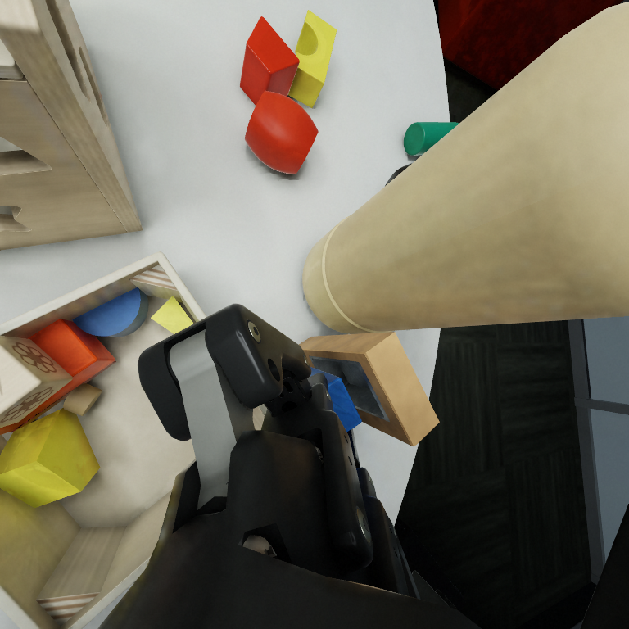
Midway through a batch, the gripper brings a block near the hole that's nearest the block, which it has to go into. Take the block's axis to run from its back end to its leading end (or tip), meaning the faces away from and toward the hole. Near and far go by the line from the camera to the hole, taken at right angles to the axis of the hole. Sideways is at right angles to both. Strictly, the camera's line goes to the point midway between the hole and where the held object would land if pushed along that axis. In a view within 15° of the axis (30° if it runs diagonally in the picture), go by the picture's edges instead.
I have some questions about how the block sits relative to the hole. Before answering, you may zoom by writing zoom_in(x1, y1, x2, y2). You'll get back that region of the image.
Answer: zoom_in(270, 350, 400, 480)
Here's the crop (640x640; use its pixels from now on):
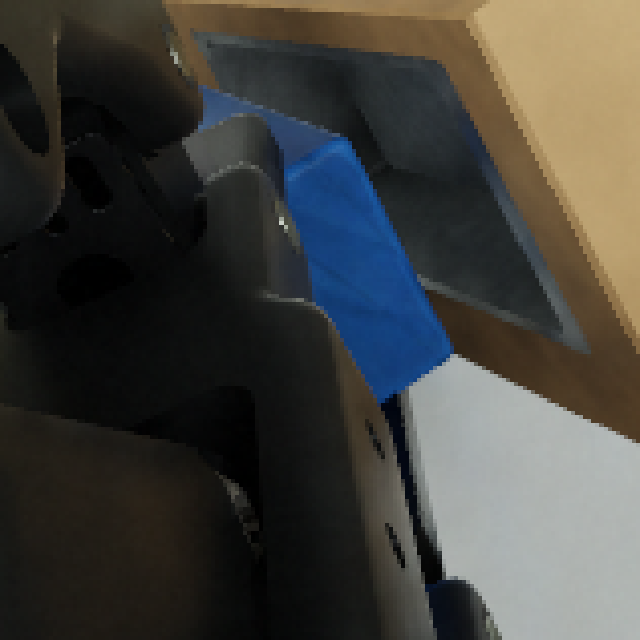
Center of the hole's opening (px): (356, 164)
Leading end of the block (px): (311, 197)
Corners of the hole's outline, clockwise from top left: (202, 41), (430, 72), (567, 335), (304, 229)
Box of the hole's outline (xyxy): [202, 41, 567, 335]
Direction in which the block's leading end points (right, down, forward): [0.85, -0.44, 0.29]
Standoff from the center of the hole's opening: 4 mm
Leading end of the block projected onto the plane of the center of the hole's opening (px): (336, 178)
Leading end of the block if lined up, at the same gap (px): (329, 184)
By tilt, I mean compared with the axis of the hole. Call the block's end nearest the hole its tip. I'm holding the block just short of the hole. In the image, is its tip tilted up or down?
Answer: Down
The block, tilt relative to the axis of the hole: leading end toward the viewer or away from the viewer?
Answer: Toward
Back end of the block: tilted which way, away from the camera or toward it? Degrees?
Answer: Away from the camera, 4°
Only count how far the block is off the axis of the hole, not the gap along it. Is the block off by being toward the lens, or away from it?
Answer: Away from the lens, 10 mm.
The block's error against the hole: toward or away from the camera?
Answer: Away
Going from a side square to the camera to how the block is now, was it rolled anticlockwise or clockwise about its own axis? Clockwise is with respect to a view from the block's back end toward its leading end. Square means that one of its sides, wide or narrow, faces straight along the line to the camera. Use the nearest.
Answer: Clockwise
